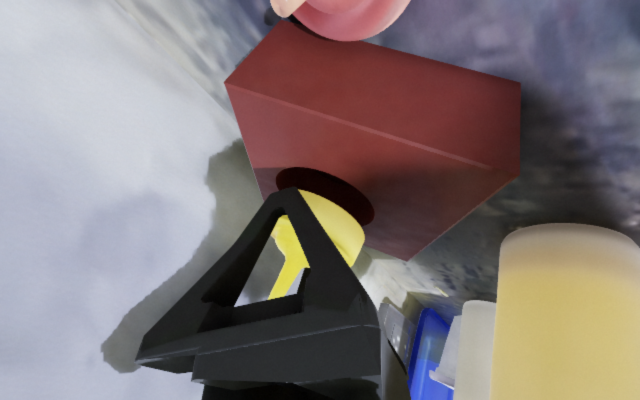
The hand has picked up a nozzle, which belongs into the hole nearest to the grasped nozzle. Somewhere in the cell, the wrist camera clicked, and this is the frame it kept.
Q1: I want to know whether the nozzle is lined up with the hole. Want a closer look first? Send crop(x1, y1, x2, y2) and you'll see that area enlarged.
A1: crop(200, 140, 410, 350)
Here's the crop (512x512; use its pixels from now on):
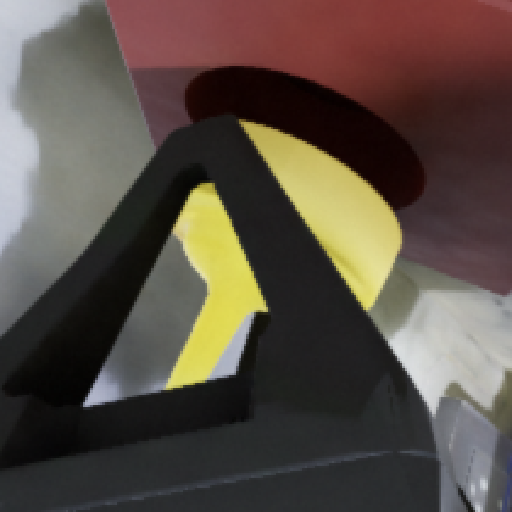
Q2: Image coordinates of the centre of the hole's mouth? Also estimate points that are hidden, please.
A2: (300, 148)
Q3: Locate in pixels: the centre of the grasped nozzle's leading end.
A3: (288, 195)
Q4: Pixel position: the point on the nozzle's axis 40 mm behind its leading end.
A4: (202, 351)
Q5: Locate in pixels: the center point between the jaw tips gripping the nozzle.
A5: (255, 206)
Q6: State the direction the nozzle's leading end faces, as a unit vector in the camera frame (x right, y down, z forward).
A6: [0.44, -0.76, 0.48]
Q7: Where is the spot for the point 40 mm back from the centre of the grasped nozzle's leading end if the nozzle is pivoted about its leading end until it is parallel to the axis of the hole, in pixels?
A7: (215, 359)
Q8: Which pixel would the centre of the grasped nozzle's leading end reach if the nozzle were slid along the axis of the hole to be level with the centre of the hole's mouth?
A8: (302, 163)
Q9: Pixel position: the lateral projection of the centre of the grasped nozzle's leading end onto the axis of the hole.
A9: (285, 180)
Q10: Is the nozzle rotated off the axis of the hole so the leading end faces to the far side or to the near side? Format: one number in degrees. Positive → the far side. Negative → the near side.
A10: 1
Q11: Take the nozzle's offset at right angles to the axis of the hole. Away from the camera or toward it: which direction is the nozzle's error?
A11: Away from the camera.
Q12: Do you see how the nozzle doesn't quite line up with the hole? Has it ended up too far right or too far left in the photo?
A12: It's ended up too far right.
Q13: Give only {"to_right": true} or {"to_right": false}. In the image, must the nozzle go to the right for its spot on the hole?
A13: {"to_right": false}
